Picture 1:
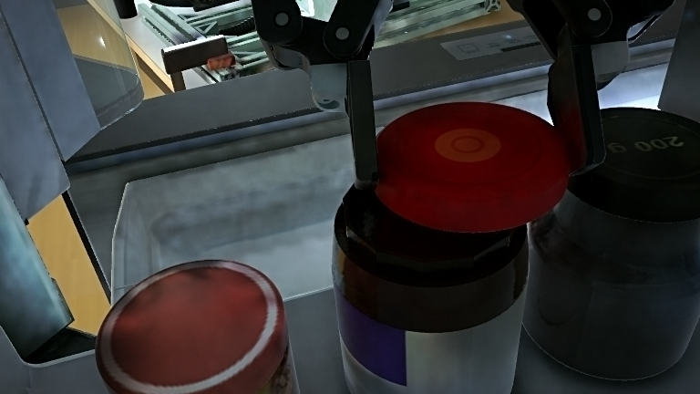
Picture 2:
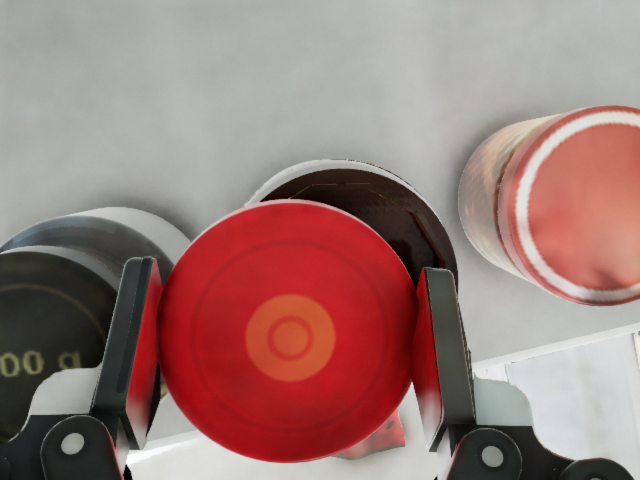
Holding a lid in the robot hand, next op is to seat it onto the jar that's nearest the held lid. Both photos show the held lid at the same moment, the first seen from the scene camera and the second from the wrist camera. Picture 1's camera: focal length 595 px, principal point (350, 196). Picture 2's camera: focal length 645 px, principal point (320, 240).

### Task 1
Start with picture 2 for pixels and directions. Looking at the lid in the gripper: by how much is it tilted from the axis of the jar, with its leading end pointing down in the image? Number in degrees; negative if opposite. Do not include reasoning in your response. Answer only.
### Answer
-1
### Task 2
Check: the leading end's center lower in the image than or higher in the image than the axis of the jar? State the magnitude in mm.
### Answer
7.5 mm lower
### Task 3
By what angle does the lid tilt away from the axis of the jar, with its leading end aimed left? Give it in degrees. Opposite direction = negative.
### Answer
+1
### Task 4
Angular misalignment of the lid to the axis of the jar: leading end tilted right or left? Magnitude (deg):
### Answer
1 degree left
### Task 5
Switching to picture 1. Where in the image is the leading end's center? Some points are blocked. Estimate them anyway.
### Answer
(466, 172)
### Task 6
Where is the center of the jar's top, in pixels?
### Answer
(428, 202)
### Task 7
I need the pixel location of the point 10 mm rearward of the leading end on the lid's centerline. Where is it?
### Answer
(467, 147)
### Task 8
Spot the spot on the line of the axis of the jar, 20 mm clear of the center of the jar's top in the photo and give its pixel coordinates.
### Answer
(429, 151)
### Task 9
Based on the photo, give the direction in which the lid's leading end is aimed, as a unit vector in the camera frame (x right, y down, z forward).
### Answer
[0.09, 0.81, 0.58]
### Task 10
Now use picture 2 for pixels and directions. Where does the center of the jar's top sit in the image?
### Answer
(344, 292)
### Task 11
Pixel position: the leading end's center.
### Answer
(289, 326)
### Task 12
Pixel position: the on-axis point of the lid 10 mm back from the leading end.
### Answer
(290, 337)
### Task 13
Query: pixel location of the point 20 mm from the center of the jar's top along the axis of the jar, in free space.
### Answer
(351, 309)
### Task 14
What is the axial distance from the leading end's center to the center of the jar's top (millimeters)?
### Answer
5.1
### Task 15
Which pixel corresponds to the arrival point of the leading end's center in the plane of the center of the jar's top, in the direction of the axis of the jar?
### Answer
(289, 321)
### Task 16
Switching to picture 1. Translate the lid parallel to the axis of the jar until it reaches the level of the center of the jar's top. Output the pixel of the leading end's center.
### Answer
(465, 185)
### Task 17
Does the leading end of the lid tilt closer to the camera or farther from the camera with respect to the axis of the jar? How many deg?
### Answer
1 degree closer
